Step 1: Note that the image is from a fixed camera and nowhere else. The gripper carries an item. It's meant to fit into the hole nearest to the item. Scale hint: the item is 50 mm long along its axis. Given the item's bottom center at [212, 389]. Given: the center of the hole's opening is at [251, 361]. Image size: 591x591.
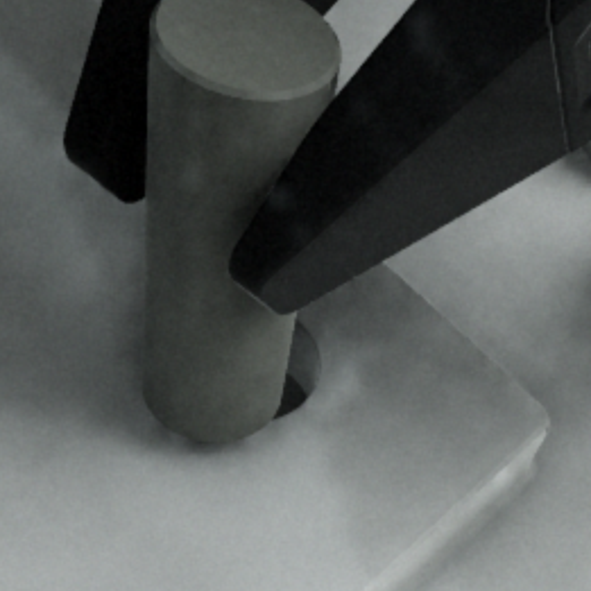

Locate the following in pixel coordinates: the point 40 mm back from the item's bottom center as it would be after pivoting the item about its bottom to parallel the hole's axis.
[212, 165]
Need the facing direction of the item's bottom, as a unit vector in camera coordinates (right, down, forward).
[-0.26, 0.56, 0.79]
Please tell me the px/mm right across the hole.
8.2
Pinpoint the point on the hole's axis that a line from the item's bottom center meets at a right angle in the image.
[251, 348]
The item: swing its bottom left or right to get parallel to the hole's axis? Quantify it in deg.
Right, 3°
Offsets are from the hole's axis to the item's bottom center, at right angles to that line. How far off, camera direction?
6.0 mm too close to the camera.
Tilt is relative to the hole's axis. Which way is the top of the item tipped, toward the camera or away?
away
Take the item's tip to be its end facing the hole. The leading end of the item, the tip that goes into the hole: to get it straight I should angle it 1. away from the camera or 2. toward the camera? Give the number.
1
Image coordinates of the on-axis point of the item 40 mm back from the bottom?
[239, 122]
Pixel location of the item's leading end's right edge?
[281, 395]
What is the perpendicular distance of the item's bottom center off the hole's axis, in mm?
7.5 mm
